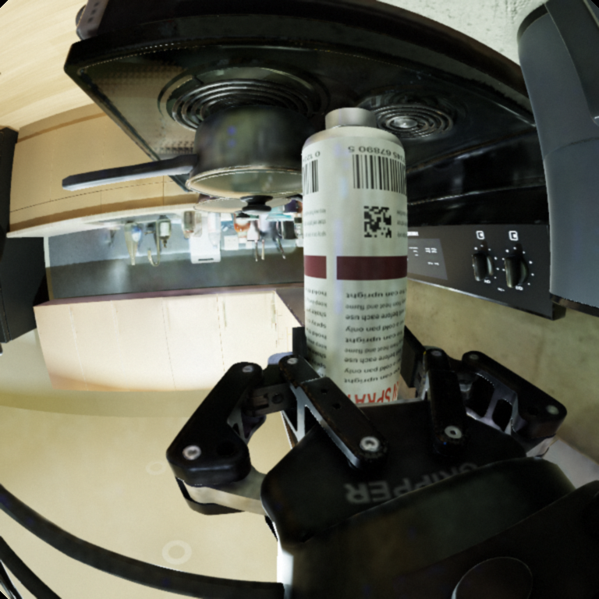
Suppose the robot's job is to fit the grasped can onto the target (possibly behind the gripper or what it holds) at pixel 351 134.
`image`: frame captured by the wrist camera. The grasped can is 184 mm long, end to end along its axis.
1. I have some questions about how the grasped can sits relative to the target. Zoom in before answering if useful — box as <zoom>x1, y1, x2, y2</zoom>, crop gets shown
<zoom>220, 100, 480, 360</zoom>
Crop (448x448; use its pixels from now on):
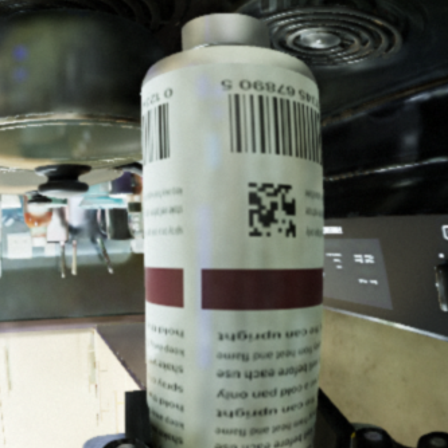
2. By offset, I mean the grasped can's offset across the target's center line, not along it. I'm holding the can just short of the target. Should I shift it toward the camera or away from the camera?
I should shift it toward the camera.
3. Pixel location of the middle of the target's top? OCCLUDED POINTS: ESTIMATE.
(226, 59)
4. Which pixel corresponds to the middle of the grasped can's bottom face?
(228, 75)
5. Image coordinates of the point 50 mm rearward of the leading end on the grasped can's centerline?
(233, 235)
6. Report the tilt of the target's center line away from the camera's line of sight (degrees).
69°
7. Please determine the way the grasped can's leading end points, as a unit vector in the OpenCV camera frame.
[-0.02, -0.98, -0.19]
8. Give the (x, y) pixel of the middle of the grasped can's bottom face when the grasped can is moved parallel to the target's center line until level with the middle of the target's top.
(228, 64)
